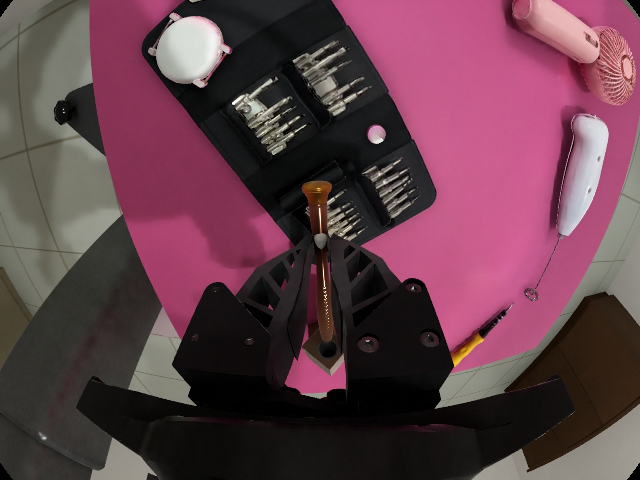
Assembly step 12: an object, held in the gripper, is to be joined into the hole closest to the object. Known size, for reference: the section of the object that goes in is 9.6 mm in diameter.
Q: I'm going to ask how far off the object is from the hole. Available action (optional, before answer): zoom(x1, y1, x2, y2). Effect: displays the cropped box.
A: zoom(280, 270, 380, 370)
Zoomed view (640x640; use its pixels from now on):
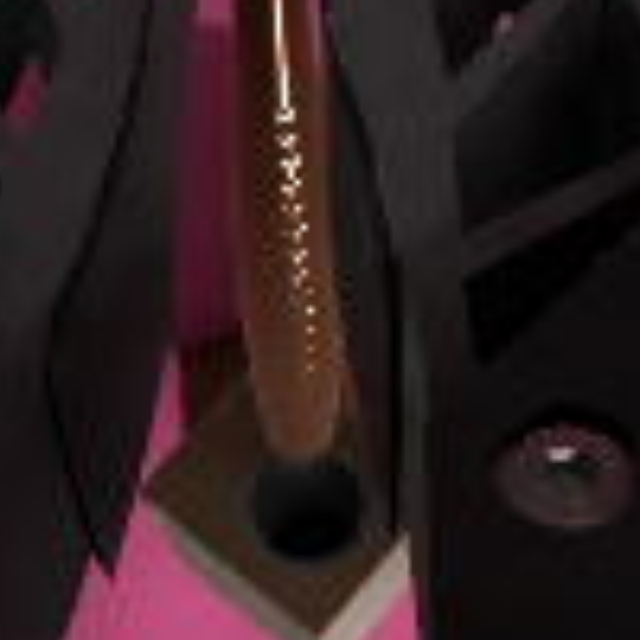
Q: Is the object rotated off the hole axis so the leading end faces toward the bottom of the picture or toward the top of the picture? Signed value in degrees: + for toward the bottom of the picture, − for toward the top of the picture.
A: +34
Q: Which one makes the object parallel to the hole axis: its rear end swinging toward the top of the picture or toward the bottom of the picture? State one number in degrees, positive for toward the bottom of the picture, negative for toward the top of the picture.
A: +34
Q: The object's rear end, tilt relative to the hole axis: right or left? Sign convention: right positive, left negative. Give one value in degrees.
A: -1
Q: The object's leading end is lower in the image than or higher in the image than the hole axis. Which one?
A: higher
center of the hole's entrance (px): (307, 505)
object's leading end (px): (301, 443)
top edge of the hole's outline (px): (306, 451)
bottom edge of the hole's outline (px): (307, 560)
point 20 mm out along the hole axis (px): (301, 468)
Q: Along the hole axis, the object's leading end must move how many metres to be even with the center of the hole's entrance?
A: Hard to tell when looking along the axis: about 0.003 to 0.022 m. A look from the side would help.
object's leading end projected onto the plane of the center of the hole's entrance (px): (303, 461)
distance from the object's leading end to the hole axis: 0.005 m
